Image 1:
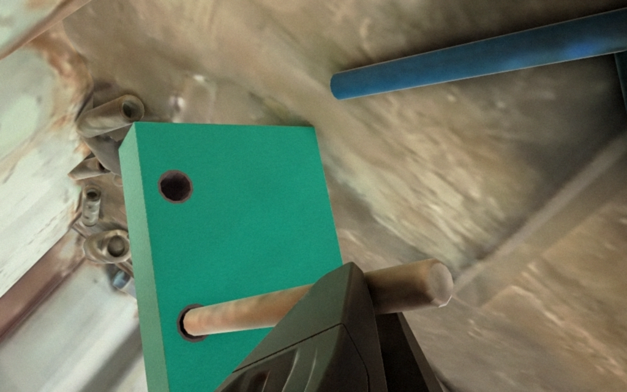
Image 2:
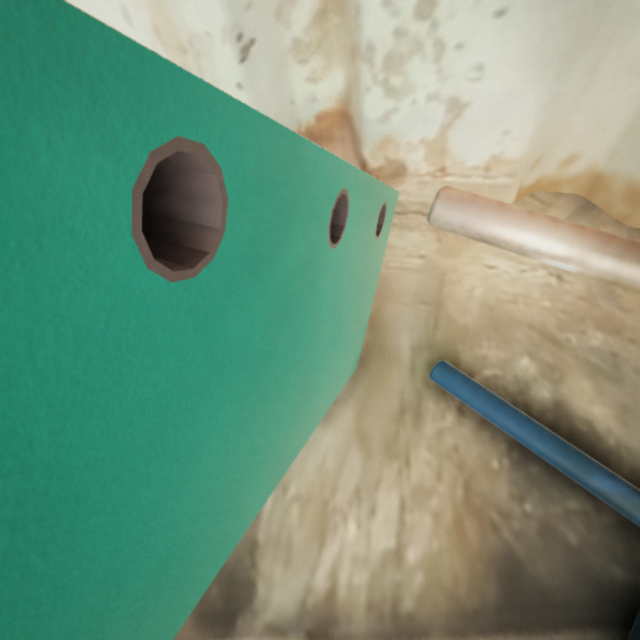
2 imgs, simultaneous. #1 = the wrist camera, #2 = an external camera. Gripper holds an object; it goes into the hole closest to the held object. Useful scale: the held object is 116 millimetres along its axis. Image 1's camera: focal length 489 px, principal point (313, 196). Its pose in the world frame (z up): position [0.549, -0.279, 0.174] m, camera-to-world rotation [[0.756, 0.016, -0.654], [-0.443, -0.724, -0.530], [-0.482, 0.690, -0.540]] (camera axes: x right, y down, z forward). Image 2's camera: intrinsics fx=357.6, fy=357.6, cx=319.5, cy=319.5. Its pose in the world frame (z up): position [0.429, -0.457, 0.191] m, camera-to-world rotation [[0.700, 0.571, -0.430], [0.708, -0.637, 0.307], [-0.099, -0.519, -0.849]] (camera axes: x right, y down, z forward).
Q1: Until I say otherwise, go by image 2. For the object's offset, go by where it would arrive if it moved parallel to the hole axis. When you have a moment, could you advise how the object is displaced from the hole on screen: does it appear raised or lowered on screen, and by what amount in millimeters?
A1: Raised, 8 mm
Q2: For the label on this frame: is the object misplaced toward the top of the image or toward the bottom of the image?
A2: Top
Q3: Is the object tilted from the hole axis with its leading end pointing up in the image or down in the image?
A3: up
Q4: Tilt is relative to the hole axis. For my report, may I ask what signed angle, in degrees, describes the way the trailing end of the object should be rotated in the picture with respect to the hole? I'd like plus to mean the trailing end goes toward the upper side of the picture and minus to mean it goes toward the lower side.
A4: +7°
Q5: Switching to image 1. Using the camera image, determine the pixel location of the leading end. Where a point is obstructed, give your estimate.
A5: (194, 322)
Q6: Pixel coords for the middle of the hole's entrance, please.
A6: (195, 322)
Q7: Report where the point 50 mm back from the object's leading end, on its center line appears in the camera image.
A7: (265, 310)
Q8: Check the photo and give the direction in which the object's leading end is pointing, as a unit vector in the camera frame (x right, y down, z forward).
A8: [-0.61, 0.26, 0.74]
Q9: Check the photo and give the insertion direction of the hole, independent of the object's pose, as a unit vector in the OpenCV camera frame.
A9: [-0.52, 0.27, 0.81]
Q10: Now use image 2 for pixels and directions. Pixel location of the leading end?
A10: (433, 204)
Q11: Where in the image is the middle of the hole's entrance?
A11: (339, 219)
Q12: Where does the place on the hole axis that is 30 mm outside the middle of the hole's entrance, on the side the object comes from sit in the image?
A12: (453, 243)
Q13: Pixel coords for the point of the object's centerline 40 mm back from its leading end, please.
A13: (610, 259)
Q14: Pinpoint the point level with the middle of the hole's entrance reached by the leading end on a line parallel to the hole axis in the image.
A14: (345, 188)
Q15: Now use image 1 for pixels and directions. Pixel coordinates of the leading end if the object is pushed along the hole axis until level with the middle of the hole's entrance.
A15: (176, 325)
